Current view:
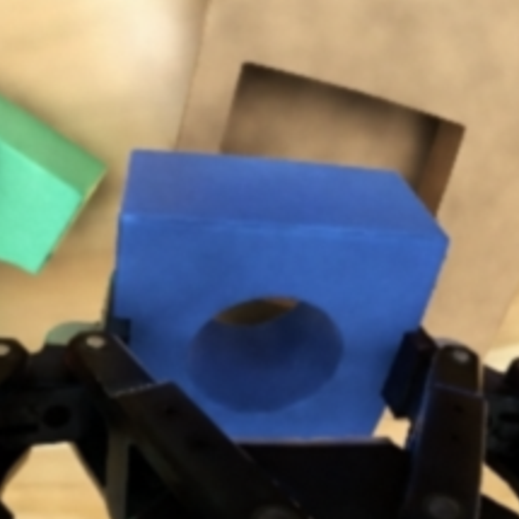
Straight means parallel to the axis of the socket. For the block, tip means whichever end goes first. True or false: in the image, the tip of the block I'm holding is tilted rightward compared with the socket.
False
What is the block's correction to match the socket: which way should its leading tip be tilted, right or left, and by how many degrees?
Right, 3 degrees
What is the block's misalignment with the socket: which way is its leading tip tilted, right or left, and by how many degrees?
Left, 3 degrees
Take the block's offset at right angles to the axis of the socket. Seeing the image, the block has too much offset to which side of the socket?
The left
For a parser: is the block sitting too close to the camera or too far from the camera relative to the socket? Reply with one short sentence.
It is too far from the camera.
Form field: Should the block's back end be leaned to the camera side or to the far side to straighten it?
The back end should be leaned 10° to the camera side.
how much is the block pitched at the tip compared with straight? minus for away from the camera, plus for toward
+10°
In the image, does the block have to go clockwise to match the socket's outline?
Yes.
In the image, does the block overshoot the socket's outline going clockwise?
No.
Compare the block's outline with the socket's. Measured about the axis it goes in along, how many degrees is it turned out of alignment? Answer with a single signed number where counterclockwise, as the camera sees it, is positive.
+8 degrees
